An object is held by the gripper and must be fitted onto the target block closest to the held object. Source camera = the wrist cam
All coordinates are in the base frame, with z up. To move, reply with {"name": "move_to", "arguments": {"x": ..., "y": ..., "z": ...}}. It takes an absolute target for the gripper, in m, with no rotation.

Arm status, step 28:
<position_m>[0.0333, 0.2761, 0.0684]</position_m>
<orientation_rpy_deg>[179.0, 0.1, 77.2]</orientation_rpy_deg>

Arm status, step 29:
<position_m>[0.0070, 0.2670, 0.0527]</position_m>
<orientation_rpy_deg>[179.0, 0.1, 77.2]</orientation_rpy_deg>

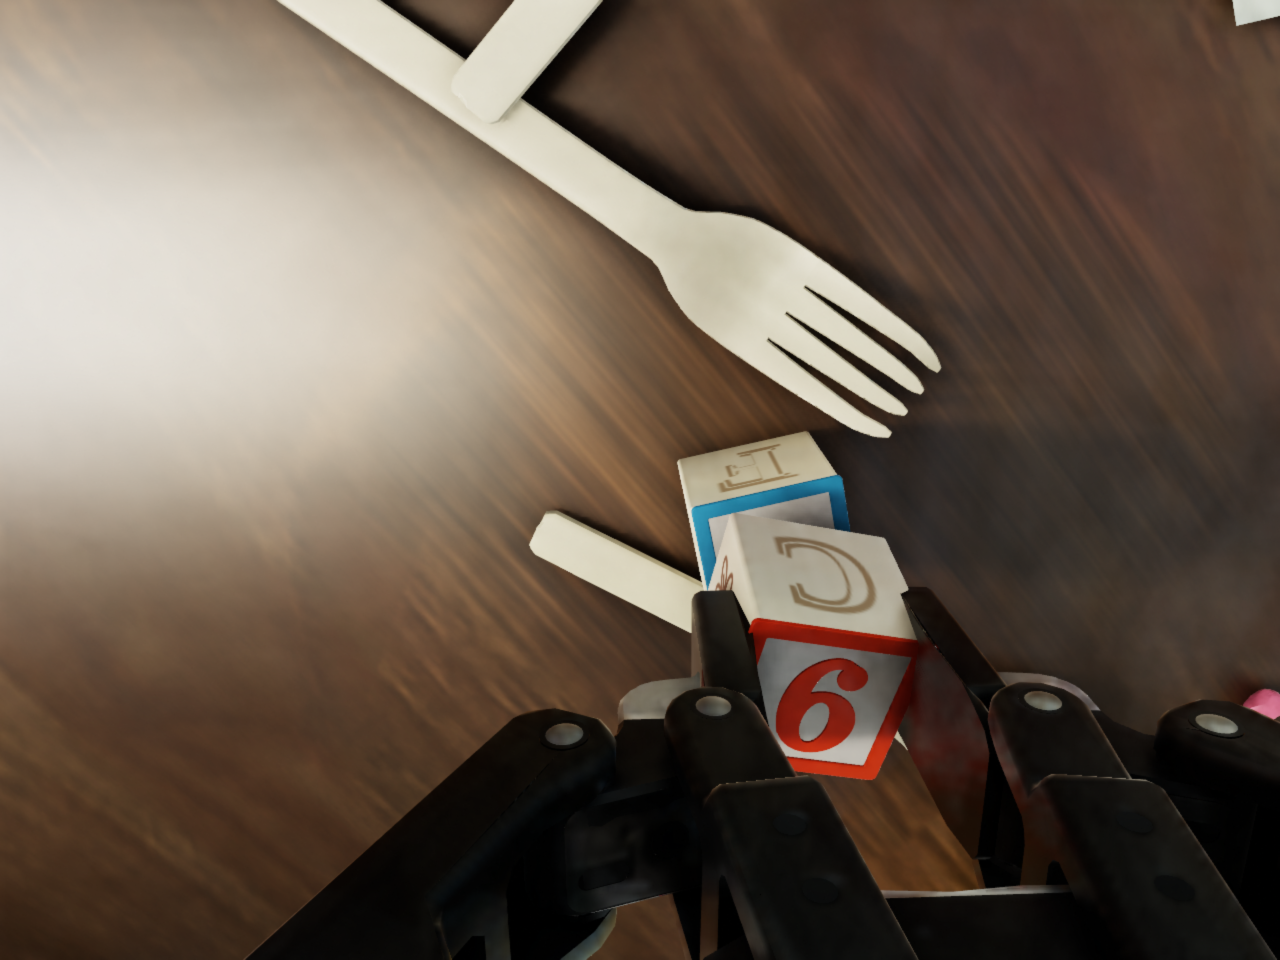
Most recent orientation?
[179.0, 0.1, 77.2]

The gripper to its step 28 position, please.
{"name": "move_to", "arguments": {"x": 0.0333, "y": 0.2761, "z": 0.0684}}
